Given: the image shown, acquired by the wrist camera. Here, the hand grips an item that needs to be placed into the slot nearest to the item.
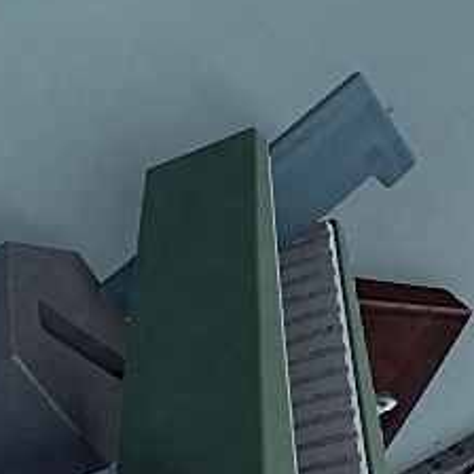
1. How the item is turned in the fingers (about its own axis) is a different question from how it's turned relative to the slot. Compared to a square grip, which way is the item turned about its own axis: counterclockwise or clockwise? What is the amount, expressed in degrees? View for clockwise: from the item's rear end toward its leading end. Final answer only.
4 degrees clockwise
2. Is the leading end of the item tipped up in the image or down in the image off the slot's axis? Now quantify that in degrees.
9 degrees down
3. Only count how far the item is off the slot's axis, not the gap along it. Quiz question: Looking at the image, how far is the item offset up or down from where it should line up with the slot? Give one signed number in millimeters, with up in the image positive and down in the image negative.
+1.4 mm
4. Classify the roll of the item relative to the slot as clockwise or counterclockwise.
clockwise
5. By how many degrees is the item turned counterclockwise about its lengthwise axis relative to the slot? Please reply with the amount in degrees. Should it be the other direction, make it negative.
-3
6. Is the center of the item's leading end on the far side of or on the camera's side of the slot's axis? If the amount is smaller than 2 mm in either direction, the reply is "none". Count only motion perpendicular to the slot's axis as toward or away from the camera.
far side
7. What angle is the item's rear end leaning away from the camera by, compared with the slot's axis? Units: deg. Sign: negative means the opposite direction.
7
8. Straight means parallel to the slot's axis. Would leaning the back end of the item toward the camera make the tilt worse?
No
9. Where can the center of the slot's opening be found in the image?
[90, 348]
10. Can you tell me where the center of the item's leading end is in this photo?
[130, 319]
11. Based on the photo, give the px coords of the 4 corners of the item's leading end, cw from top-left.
[93, 287], [162, 341], [165, 348], [95, 294]
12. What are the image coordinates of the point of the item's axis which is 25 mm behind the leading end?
[229, 245]
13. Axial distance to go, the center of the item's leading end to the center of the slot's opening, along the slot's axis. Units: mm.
1.3 mm
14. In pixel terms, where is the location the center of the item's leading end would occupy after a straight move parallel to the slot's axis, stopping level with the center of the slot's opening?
[125, 322]
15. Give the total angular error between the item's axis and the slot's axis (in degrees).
11
